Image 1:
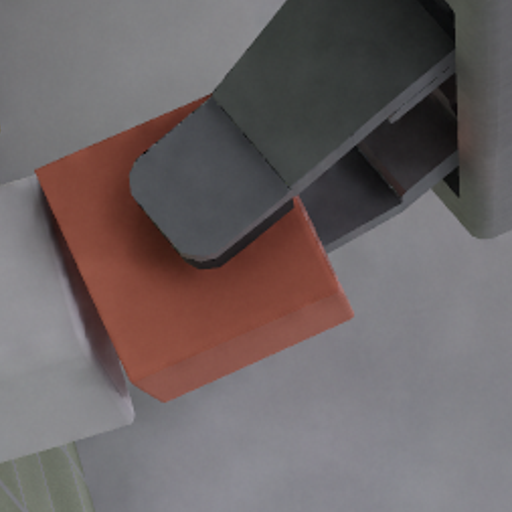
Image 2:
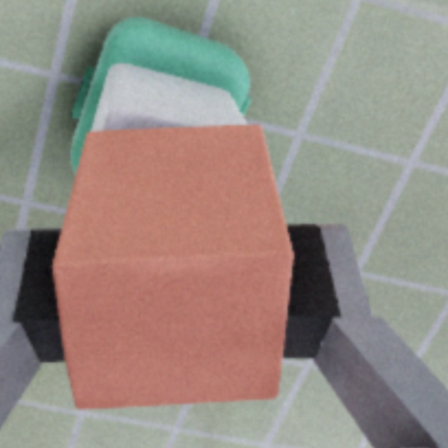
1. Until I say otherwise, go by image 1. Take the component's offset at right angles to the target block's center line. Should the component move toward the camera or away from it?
away

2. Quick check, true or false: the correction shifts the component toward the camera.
False

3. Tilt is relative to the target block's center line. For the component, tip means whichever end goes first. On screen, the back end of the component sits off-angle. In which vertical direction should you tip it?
Down

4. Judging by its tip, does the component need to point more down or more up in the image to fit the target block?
up

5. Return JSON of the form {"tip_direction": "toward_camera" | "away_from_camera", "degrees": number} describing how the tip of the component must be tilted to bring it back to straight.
{"tip_direction": "away_from_camera", "degrees": 2}
